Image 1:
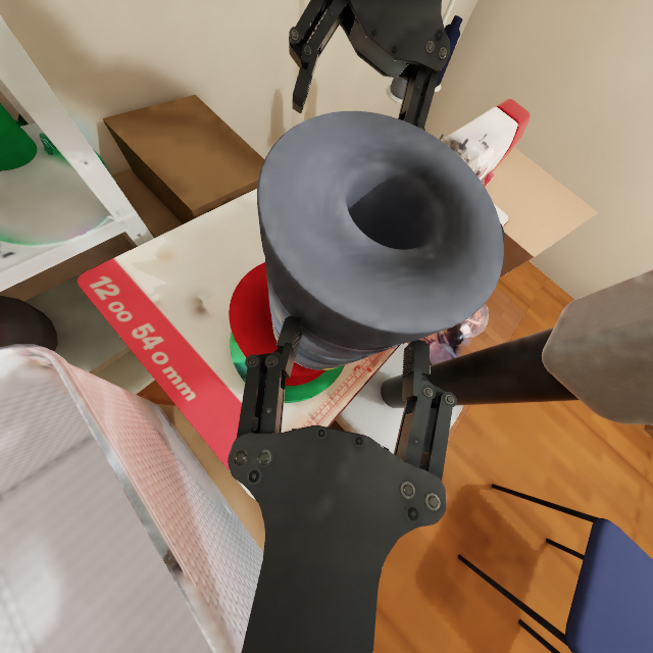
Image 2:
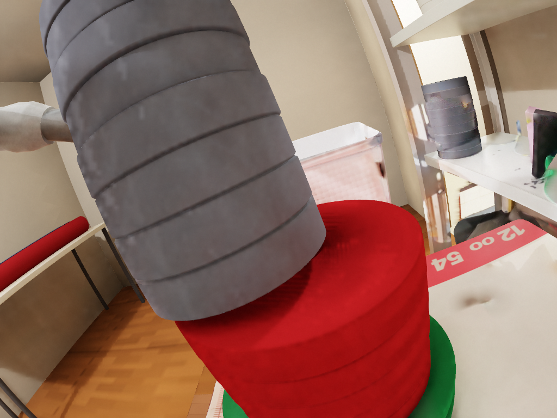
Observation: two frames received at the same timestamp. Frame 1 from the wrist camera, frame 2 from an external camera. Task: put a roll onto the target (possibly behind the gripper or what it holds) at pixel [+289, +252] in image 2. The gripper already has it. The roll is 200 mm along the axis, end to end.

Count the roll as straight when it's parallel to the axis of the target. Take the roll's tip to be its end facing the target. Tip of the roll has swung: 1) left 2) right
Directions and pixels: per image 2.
2
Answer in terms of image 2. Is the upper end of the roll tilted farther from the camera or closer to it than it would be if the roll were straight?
farther
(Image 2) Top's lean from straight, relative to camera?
4° away from the camera.
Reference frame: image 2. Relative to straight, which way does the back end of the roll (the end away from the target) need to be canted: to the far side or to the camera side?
Camera side
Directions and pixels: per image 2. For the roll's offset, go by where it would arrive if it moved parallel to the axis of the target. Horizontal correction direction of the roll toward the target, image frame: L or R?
R
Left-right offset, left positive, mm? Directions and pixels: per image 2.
35 mm
